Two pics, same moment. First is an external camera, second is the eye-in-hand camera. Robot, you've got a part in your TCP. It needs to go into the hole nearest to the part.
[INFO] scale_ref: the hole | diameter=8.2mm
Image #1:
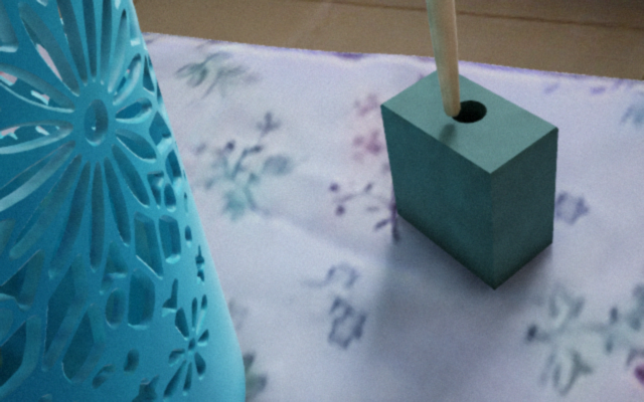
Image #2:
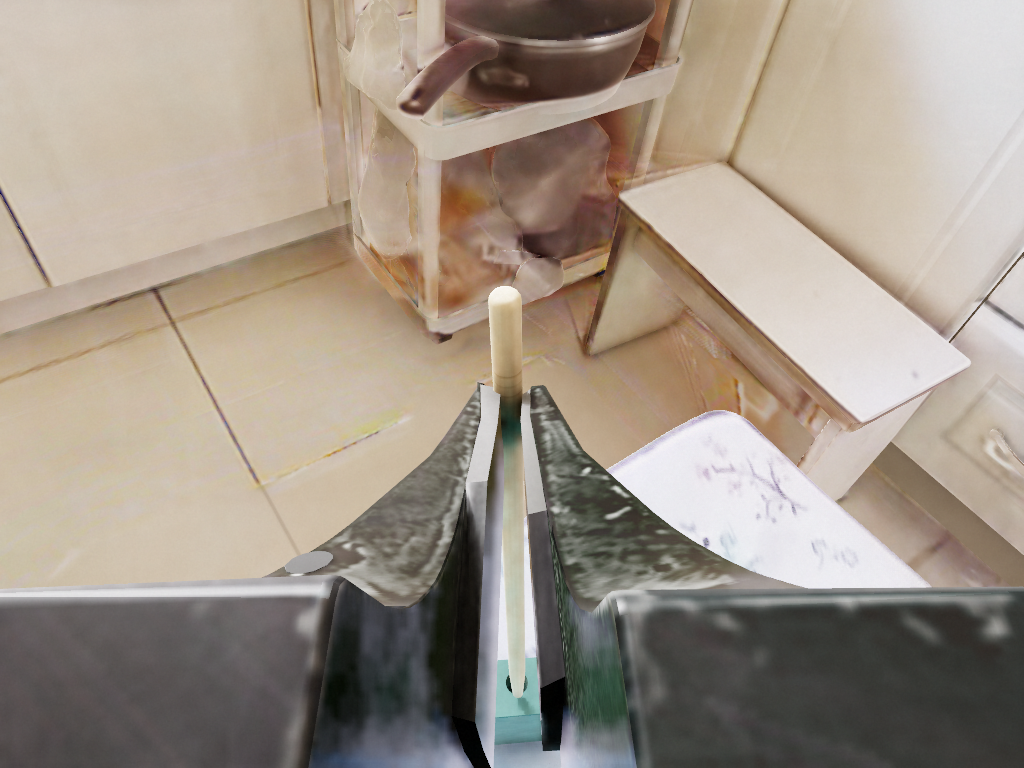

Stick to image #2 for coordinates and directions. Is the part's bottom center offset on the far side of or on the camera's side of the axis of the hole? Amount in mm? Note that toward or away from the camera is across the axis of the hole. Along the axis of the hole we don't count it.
4 mm to the camera's side
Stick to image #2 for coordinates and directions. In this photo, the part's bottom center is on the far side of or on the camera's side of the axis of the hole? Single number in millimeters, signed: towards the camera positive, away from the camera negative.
+4
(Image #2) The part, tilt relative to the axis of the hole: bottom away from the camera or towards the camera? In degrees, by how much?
0 degrees
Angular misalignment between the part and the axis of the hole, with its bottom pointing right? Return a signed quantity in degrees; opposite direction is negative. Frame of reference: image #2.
+7
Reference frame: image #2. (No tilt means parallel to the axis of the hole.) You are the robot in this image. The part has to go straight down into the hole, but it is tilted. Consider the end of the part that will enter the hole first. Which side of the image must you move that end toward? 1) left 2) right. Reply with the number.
1
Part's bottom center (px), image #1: (452, 113)
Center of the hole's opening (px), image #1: (468, 111)
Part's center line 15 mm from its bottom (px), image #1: (446, 54)
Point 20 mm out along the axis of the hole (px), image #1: (464, 38)
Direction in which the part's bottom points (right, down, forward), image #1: [0.20, 0.77, 0.60]
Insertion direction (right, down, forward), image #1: [0.18, 0.70, 0.69]
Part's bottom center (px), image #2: (517, 693)
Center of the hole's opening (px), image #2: (516, 682)
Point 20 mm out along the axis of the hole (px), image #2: (522, 664)
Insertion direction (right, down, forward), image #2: [-0.09, 0.64, 0.76]
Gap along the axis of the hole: 2 mm
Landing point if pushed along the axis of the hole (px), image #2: (517, 695)
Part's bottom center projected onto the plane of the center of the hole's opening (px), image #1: (453, 120)
